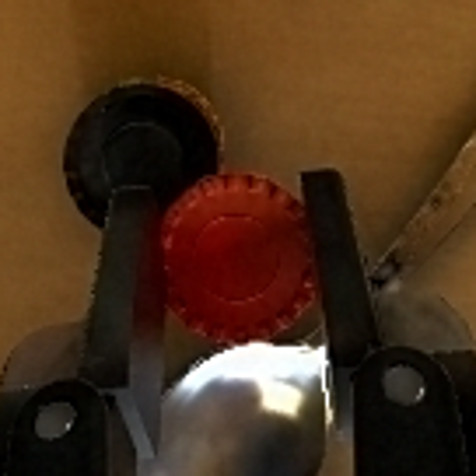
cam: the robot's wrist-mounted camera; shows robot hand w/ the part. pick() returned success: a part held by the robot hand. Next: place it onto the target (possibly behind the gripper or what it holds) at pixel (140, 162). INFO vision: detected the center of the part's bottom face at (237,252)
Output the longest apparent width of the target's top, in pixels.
160 px
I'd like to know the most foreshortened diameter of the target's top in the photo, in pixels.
156 px
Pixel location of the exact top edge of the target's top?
(140,82)
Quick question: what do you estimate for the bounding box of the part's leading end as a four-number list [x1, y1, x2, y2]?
[156, 170, 319, 333]
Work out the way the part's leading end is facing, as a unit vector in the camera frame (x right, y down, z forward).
[0.06, 0.00, 1.00]
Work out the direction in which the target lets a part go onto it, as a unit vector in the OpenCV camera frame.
[0.03, 0.01, 1.00]
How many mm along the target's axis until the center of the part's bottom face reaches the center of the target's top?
Unclear when looking along the axis: about 0 to 11 mm. A side view would help.
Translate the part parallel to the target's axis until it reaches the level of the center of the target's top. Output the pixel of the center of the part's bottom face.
(237,247)
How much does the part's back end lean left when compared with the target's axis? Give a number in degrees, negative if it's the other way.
1.4
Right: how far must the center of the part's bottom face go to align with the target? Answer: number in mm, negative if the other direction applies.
-19.6
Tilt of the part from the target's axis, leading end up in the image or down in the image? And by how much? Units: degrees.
up, 0.3°
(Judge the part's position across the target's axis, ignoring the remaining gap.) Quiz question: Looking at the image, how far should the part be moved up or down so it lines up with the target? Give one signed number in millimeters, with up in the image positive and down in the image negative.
+17.0 mm
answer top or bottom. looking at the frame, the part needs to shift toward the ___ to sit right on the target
top
